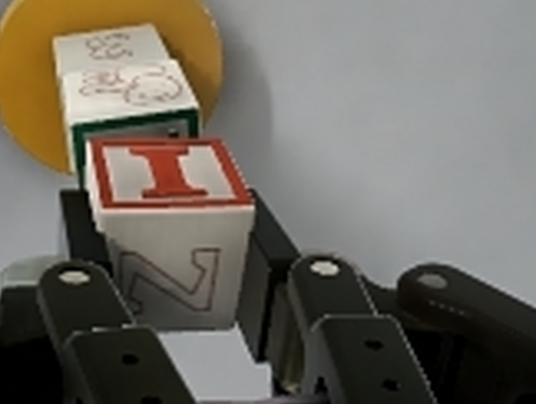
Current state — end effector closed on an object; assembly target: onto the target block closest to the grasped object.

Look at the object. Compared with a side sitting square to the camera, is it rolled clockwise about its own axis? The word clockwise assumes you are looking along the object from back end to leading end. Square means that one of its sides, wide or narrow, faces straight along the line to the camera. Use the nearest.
yes
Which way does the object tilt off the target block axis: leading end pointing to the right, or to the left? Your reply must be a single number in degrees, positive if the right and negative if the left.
0
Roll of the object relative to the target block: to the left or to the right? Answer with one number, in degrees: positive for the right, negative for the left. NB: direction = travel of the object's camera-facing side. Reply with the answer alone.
8
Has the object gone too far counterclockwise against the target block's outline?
No
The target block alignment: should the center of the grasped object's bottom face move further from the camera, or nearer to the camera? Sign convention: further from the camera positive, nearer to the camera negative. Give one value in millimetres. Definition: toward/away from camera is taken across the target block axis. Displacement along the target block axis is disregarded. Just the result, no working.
-2.4
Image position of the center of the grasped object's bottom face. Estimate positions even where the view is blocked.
(150, 197)
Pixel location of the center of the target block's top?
(139, 172)
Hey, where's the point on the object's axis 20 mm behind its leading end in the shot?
(164, 246)
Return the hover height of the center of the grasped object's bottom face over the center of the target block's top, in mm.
7.9 mm
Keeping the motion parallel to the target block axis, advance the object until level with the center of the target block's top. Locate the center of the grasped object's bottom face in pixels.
(145, 179)
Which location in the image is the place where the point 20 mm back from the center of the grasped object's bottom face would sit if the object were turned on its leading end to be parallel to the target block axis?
(164, 246)
